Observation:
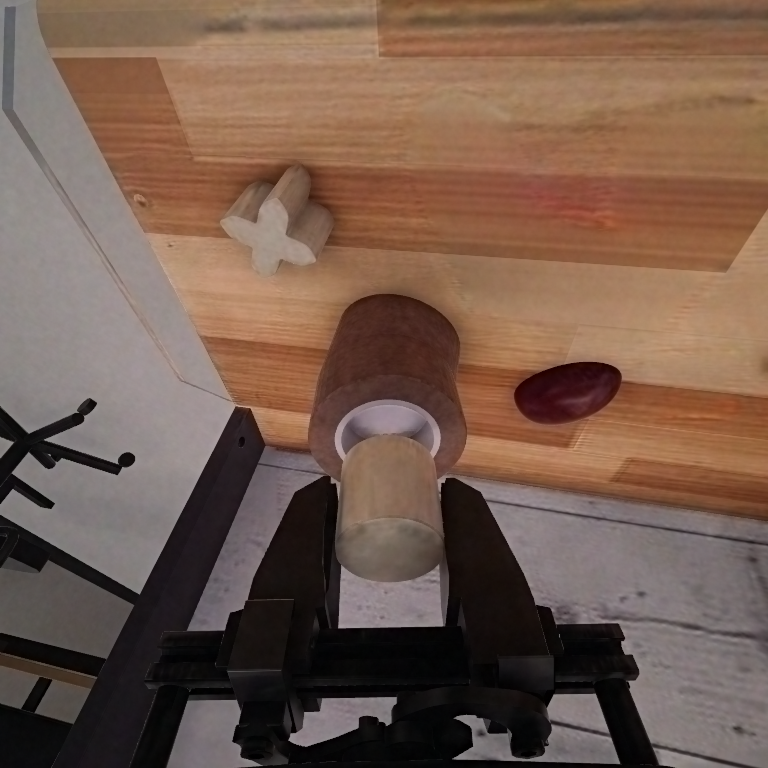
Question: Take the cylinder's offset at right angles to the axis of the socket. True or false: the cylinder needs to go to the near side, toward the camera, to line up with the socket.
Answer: False
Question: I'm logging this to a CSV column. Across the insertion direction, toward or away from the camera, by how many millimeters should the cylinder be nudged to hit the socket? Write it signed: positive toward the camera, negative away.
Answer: -10.9
